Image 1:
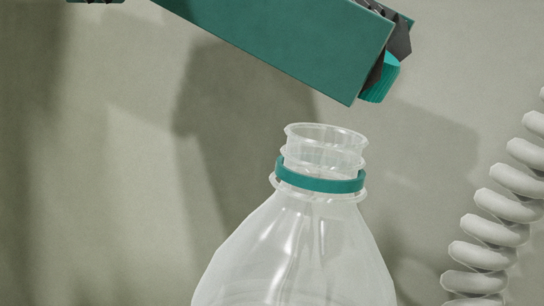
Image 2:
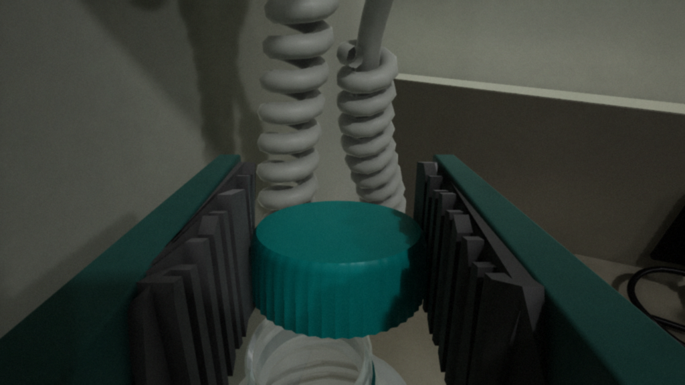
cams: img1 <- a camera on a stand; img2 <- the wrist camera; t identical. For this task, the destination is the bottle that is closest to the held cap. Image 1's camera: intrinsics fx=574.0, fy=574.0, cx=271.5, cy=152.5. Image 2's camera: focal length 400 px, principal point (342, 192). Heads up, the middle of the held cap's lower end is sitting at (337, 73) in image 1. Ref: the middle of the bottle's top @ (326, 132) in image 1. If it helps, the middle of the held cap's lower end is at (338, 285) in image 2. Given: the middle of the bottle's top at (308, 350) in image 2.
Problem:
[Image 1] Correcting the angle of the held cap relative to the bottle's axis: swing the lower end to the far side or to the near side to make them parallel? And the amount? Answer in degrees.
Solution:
near side, 7 degrees
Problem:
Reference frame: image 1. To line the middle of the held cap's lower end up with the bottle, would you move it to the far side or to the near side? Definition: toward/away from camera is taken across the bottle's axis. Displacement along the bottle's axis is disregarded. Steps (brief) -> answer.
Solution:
Image 1: lower end at (337, 73), bottle at (326, 132)
Image 2: lower end at (338, 285), bottle at (308, 350)
Let g be the gap along the axis, d the offset away from image 1's camera, and s the offset to the right in image 1
s ≈ 0.1 mm
In image 1 it looks 18.4 mm out along the axis: 0.98 g + 0.22 d = 18.4
In image 2 it looks 7.1 mm across the axis (right is positive): -1.0 d - 0.05 s = 7.1
Solving: g = 20.4 mm, d = -7.1 mm
=> far side
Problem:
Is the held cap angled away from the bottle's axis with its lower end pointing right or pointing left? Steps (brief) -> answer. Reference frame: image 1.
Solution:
Lower end at (337, 73)
10 mm back along its center line: (354, 45)
If it were straight, that would be at (342, 40)
The difference has a component of 12.4 px right
At about 3.36 px/mm, that's 12.4 / 3.36 = 3.7 mm
Its tail end leans asin(3.7 / 10) = 22° that way, so its lower end points left
=> left
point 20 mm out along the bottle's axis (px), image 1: (337, 72)
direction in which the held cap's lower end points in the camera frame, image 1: [-0.48, 0.79, 0.38]
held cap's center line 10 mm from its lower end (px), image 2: (338, 236)
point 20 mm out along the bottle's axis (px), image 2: (301, 294)
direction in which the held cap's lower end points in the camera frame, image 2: [-0.01, 0.96, 0.29]
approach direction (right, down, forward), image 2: [0.01, 0.77, 0.64]
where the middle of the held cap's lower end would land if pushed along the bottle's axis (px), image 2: (340, 342)
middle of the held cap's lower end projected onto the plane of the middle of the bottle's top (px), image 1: (326, 137)
